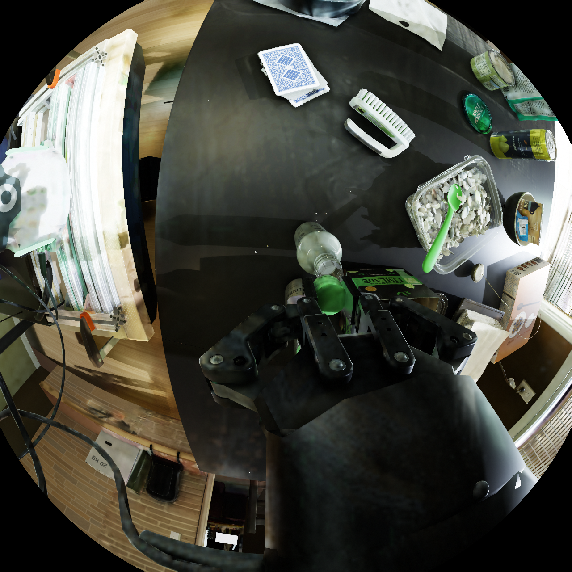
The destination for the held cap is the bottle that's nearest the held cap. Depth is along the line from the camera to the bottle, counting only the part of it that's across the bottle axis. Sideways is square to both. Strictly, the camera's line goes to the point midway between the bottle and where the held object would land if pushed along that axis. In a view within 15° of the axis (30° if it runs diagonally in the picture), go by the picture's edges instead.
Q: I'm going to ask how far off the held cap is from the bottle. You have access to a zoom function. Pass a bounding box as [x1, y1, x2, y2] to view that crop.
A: [260, 230, 360, 330]
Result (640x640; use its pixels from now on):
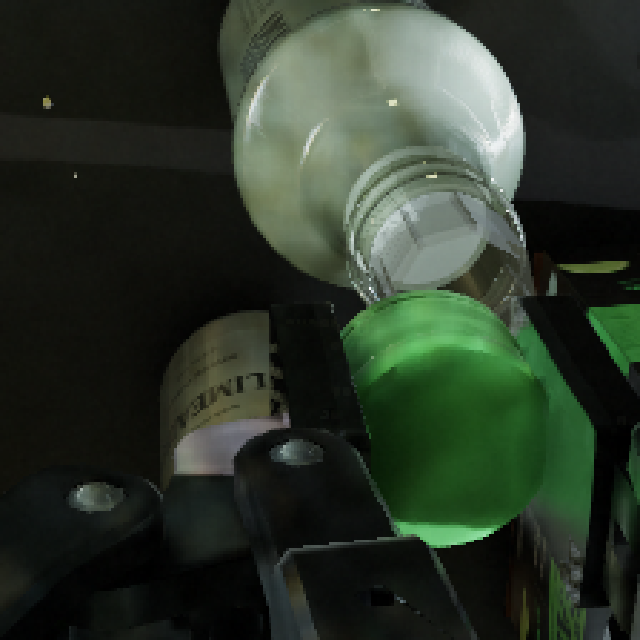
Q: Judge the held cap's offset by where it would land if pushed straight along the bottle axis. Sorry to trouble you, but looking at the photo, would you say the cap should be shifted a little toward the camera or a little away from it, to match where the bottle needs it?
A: toward
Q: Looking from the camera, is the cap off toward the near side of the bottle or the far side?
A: Far side
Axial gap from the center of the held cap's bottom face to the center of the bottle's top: 10.6 mm
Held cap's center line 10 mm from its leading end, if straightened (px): (436, 422)
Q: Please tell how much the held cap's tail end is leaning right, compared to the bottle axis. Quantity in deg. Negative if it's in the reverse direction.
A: 0
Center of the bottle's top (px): (462, 299)
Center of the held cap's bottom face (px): (421, 385)
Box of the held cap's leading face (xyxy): [318, 288, 521, 475]
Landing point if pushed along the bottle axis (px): (406, 349)
